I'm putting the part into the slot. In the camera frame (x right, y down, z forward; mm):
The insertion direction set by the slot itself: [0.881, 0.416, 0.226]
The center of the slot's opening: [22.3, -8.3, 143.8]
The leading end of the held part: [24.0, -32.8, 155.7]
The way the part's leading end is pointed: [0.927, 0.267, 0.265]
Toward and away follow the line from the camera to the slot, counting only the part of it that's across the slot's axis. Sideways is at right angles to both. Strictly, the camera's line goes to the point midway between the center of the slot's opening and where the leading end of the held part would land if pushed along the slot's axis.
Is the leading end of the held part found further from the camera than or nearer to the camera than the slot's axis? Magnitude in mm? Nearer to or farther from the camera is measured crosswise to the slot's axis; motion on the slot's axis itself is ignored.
further, 17.8 mm

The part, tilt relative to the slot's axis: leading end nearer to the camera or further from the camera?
further

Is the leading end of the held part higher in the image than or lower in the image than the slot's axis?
higher

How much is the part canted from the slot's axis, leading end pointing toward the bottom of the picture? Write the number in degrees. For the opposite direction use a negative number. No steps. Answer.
-8
